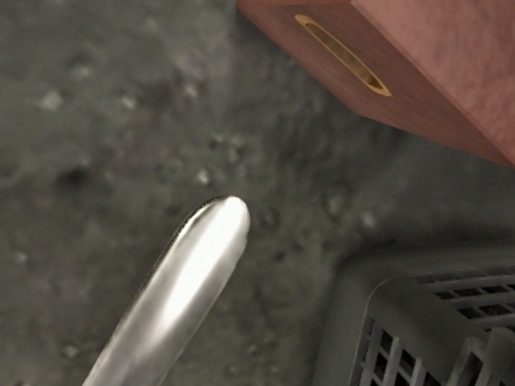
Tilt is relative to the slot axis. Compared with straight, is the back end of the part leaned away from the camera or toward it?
Toward the camera

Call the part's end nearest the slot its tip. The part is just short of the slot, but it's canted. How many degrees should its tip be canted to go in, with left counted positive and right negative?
-5°

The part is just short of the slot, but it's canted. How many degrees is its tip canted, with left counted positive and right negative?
+5°

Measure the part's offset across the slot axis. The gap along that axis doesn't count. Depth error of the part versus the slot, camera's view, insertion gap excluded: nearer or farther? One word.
nearer
